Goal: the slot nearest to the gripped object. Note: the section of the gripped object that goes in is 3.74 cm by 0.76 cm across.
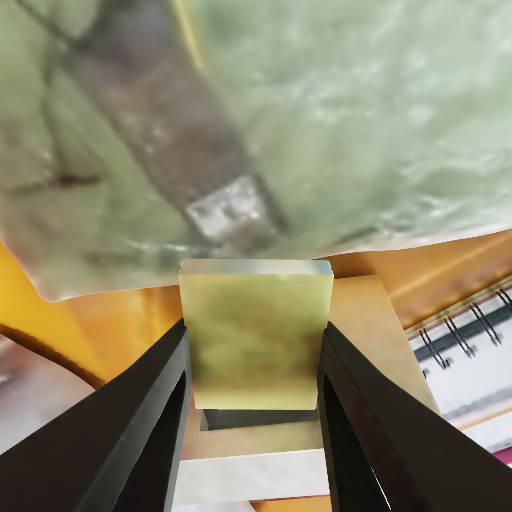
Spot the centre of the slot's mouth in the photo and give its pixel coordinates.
(258, 414)

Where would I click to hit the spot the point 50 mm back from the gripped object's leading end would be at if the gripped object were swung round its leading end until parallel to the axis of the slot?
(226, 273)

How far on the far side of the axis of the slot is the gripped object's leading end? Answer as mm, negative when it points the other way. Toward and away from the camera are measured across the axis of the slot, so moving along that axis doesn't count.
-0.2

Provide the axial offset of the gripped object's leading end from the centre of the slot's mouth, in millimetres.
7.2 mm

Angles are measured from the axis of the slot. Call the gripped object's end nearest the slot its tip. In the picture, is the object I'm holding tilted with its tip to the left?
Yes

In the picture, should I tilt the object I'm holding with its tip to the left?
No

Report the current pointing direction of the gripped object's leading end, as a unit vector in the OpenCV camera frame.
[-0.01, 0.85, 0.53]

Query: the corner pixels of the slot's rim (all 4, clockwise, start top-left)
(202, 408), (315, 397), (319, 420), (199, 431)

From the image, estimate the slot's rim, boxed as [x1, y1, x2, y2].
[199, 397, 319, 431]

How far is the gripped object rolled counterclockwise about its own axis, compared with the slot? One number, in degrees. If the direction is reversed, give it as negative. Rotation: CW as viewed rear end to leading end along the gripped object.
0

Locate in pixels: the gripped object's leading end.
(255, 400)

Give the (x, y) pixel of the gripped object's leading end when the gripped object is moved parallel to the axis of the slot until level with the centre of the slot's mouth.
(258, 414)
